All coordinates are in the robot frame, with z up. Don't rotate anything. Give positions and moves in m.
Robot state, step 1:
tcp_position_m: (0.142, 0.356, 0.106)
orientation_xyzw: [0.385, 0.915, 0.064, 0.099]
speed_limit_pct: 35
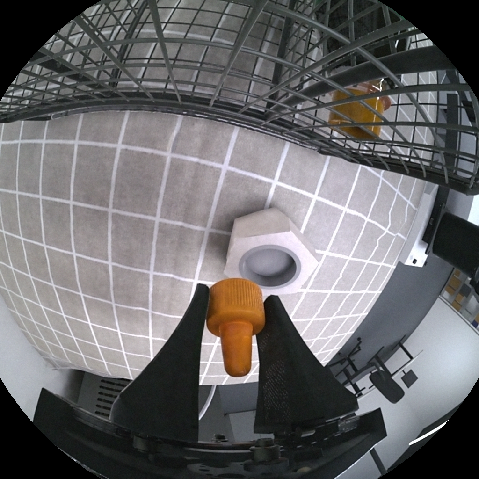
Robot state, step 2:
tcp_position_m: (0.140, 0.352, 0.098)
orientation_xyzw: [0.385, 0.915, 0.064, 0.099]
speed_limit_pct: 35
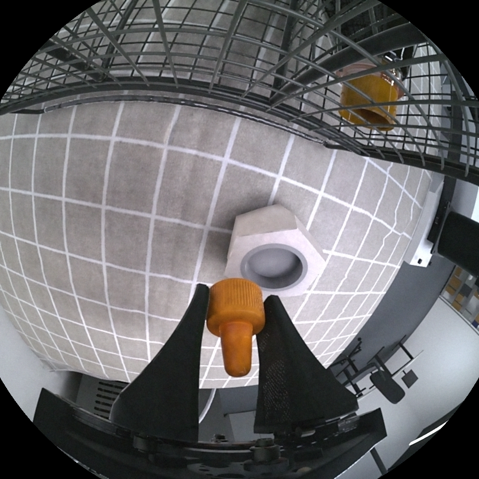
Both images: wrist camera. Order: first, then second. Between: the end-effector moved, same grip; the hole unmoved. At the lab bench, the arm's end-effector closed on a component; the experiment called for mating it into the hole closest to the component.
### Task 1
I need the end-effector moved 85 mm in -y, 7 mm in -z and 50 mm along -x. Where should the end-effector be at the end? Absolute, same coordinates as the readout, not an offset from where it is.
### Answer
(0.090, 0.267, 0.091)
